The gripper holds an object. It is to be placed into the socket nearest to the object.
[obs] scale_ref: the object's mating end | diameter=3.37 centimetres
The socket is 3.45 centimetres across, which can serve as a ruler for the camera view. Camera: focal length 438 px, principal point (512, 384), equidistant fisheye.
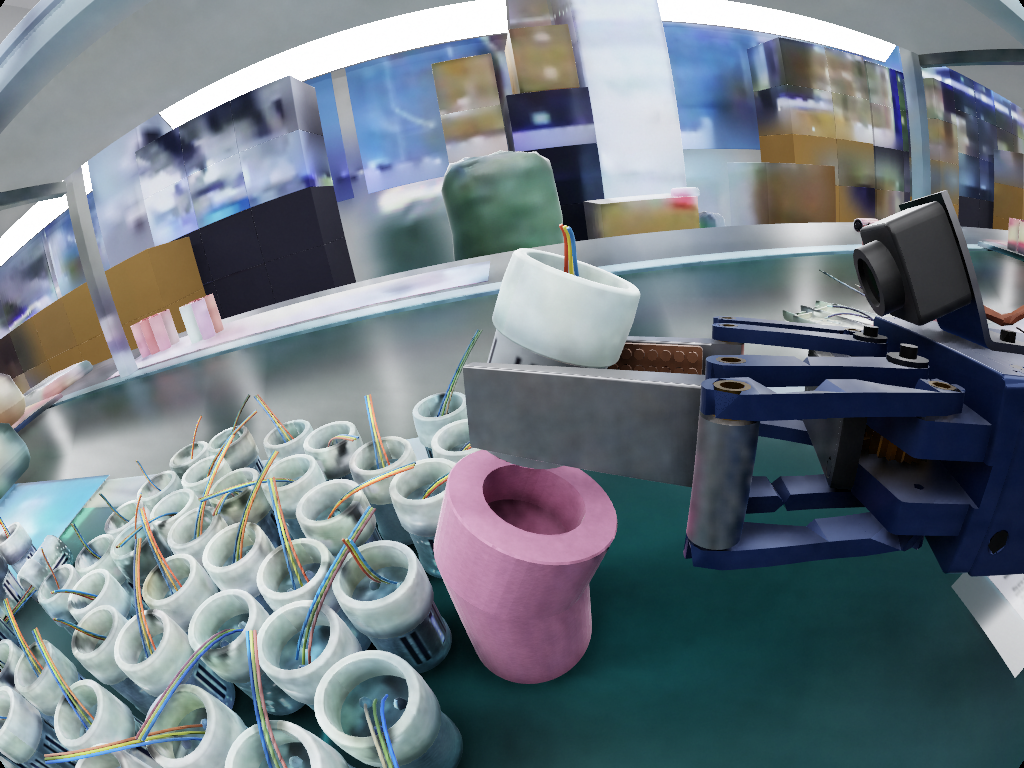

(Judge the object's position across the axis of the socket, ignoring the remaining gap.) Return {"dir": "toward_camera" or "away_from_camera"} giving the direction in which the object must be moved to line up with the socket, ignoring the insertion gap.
{"dir": "toward_camera"}

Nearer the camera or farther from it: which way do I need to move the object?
Nearer the camera.

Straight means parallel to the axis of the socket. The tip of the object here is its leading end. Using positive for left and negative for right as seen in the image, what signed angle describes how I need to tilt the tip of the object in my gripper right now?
-2°

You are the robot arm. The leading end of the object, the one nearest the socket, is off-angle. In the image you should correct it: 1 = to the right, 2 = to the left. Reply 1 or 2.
1

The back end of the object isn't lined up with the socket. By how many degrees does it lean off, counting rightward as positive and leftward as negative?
+2°

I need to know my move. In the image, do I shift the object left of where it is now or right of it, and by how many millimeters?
Right of it, 10 mm

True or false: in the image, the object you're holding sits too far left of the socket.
True

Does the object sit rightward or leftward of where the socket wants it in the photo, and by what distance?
Leftward, 10 mm
